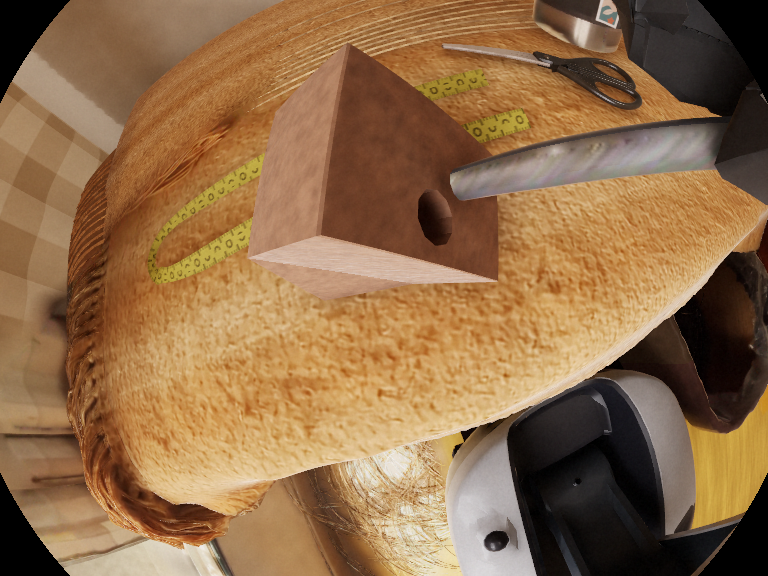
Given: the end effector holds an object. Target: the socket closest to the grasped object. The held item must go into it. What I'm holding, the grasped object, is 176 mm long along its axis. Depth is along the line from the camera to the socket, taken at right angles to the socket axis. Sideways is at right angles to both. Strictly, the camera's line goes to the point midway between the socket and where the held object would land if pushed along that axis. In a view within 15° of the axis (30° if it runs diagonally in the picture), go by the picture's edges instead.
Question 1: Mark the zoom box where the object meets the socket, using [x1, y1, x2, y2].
[410, 90, 620, 300]
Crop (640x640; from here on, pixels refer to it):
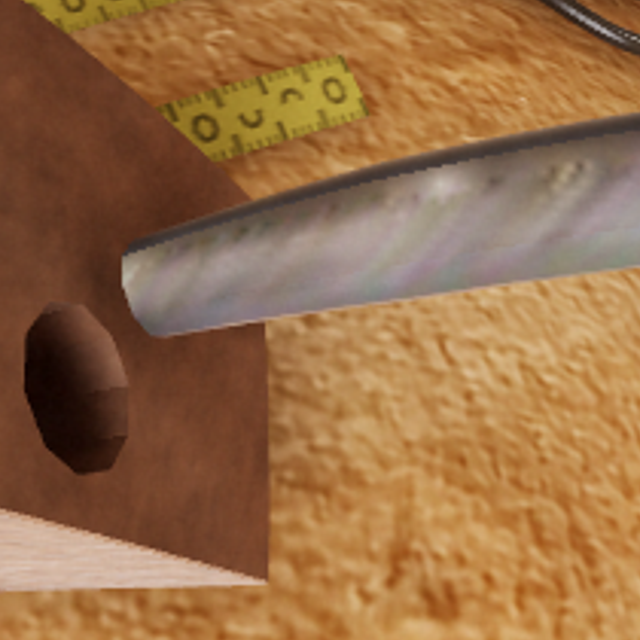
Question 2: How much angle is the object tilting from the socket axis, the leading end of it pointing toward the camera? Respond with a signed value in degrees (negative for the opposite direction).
0
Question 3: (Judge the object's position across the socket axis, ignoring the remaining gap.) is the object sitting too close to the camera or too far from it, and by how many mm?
too far from the camera, 10 mm
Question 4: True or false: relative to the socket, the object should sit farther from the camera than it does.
False
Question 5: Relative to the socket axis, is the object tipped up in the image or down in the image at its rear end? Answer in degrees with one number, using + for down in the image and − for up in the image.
-1
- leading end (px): [149, 288]
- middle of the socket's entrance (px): [80, 387]
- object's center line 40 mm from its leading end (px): [565, 201]
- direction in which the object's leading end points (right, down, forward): [-0.69, 0.02, 0.72]
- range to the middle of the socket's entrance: 8.3 cm
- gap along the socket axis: 4 mm
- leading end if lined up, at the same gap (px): [119, 379]
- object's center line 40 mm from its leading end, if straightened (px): [566, 206]
